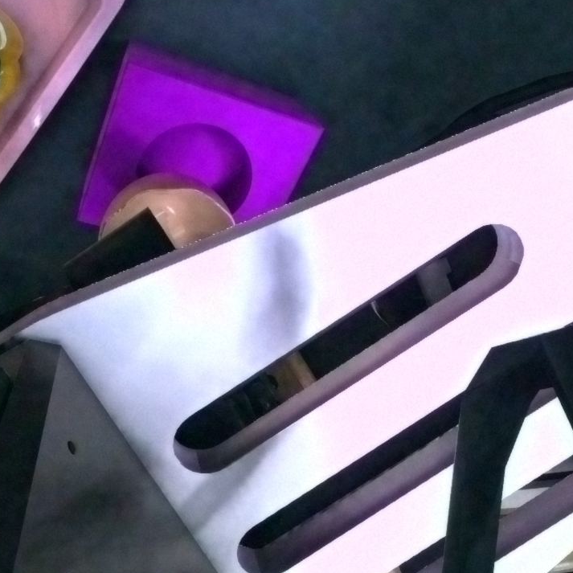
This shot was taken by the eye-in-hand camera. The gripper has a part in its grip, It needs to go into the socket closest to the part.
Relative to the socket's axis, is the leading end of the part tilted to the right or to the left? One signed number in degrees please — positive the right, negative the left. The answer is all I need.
-1
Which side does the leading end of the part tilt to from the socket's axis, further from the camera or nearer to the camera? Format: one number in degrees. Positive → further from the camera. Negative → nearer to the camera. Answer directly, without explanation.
-1
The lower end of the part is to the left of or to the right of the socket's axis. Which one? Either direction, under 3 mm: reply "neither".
left
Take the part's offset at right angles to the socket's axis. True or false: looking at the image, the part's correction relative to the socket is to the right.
True
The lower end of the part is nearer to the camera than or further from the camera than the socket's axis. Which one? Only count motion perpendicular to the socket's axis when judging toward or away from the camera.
further
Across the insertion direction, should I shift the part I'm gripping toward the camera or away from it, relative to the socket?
I should shift it toward the camera.
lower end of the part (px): x=162, y=205
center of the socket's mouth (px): x=194, y=179
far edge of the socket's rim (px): x=200, y=228
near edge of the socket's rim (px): x=186, y=123
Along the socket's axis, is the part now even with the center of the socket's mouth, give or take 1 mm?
no
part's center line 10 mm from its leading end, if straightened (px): x=163, y=219
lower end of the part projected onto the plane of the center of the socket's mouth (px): x=161, y=192
